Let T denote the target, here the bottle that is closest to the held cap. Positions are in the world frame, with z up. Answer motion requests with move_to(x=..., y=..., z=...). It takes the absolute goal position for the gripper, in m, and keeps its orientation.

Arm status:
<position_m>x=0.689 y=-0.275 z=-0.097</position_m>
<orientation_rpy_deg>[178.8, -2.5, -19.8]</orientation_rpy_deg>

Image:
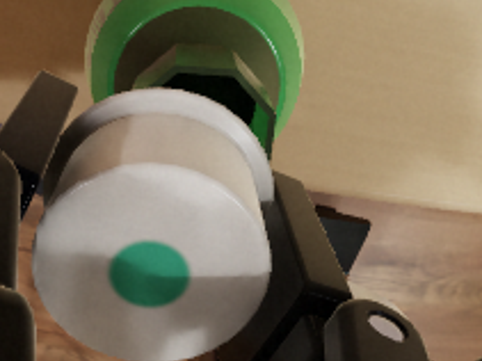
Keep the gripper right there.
move_to(x=0.689, y=-0.275, z=-0.097)
